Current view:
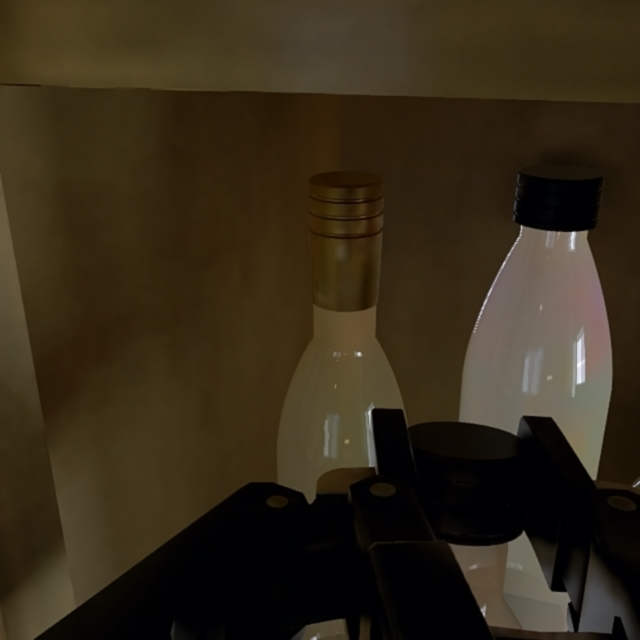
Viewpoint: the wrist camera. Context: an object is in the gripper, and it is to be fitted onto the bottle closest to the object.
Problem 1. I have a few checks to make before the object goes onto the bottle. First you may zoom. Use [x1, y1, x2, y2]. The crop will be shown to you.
[340, 400, 540, 600]
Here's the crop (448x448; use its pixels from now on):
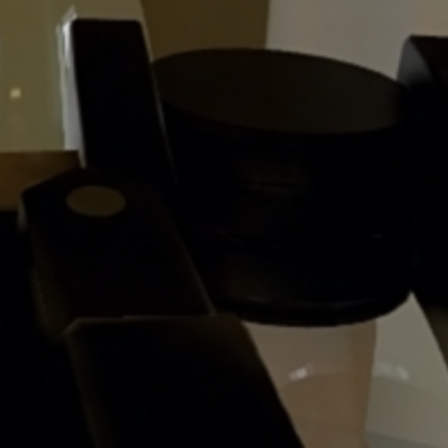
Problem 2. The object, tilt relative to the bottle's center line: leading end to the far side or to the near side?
Near side
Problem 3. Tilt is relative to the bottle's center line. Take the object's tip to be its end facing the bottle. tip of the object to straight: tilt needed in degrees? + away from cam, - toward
+14.3°
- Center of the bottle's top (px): (253, 309)
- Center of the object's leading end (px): (264, 263)
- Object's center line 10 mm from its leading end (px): (271, 170)
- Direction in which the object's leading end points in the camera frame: [-0.04, 0.99, 0.14]
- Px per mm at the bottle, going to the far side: 6.2
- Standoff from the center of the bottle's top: 5.7 mm
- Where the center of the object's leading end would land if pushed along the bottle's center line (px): (260, 308)
